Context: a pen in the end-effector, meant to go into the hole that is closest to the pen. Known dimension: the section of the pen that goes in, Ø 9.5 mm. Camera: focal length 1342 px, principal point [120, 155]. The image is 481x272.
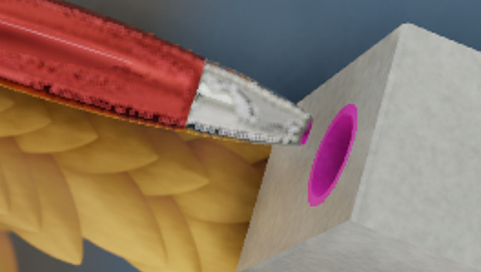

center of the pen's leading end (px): [309, 131]
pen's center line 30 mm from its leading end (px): [86, 60]
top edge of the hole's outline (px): [348, 112]
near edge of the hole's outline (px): [344, 160]
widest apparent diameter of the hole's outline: 90 px
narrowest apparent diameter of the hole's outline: 26 px
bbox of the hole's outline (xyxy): [311, 112, 352, 197]
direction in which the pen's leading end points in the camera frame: [0.95, 0.31, -0.04]
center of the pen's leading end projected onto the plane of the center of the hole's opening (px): [331, 139]
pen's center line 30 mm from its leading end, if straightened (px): [91, 46]

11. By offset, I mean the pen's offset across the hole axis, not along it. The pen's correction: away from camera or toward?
Toward the camera.

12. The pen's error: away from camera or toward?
Away from the camera.

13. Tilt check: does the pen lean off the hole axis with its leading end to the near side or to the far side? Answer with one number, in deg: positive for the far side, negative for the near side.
-10

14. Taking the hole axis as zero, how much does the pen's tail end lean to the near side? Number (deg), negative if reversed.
-10
